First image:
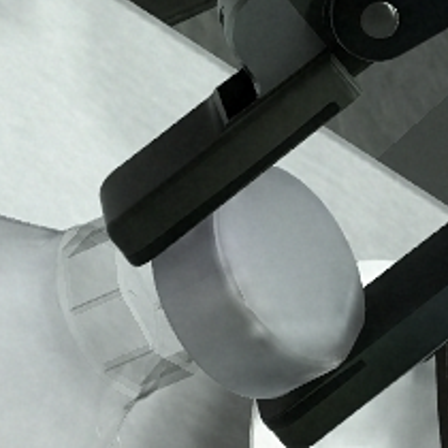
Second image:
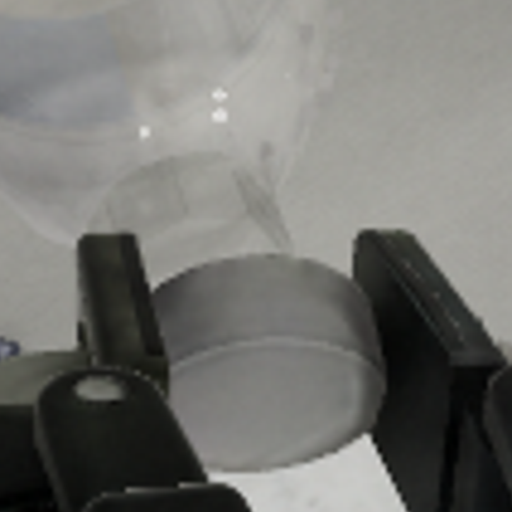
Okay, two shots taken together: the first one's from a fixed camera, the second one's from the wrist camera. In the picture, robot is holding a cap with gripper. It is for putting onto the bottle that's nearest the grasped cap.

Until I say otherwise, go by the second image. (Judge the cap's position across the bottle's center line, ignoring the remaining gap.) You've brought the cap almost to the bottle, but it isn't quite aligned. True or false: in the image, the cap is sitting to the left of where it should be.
False

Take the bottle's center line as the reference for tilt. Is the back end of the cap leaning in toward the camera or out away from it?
away

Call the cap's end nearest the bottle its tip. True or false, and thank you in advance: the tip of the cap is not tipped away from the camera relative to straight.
True

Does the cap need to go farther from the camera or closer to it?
Closer to the camera, by 2.5 mm.

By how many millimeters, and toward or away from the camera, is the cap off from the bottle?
2.5 mm away from the camera.

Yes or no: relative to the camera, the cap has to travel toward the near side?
Yes

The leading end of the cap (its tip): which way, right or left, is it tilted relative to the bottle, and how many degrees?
Right, 8°

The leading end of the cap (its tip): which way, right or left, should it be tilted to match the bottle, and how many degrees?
Left, 8°
